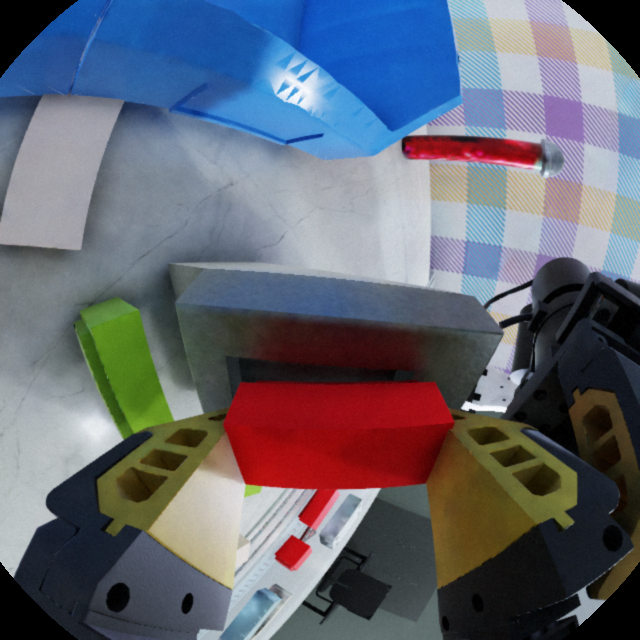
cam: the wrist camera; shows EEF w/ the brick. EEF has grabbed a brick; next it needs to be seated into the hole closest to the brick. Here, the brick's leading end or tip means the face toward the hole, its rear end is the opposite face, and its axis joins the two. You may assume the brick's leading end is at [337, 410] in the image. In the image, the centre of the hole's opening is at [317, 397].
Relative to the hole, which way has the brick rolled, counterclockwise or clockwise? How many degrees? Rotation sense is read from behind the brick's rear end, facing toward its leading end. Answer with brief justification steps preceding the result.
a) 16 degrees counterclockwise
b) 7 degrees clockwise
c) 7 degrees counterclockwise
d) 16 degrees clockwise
Across its leading end, its midline runs from [257, 408] to [416, 407]
Matched to the hole, that would run from [256, 401] to [413, 414]
So it's rolled about 7° counterclockwise
So: c

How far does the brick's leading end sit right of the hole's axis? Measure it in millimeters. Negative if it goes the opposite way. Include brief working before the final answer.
Leading end at [337, 410], hole at [317, 397]
Gap along the axis ≈ 4.0 mm
Pushed straight in, it lands at [337, 401]
Its miss has a component of 19.6 px right
Scale that way ≈ 2.74 px/mm
Offset = 19.6 / 2.74 = 7.2 mm
So: 7.2

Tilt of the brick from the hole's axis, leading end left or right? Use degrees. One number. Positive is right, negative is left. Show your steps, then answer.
Leading end at [337, 410]
20 mm back along its center line: [338, 453]
If it were straight, that would be at [339, 458]
The difference has a component of 0.8 px left
At about 3.24 px/mm, that's 0.8 / 3.24 = 0.2 mm
Its rear end leans asin(0.2 / 20) = 1° that way, so its leading end points right
So: 1

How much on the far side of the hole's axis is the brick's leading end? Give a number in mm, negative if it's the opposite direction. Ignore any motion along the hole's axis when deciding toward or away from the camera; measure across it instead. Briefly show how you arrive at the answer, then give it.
Leading end at [337, 410], hole at [317, 397]
Gap along the axis ≈ 4.0 mm
Pushed straight in, it lands at [337, 401]
Its miss has a component of 4.8 px away from the camera
Scale that way ≈ 1.73 px/mm
Offset = 4.8 / 1.73 = 2.8 mm
So: 2.8

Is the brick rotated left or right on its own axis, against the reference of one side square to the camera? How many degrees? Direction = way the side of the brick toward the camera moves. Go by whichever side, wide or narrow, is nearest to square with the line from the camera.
Right, 3 degrees

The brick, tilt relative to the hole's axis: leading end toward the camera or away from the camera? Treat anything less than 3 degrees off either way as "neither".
Away

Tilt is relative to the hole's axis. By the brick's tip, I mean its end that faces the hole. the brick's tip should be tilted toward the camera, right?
yes
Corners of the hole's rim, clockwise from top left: [225, 355], [415, 371], [390, 425], [235, 414]
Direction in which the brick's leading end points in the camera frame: [0.03, -0.42, 0.91]
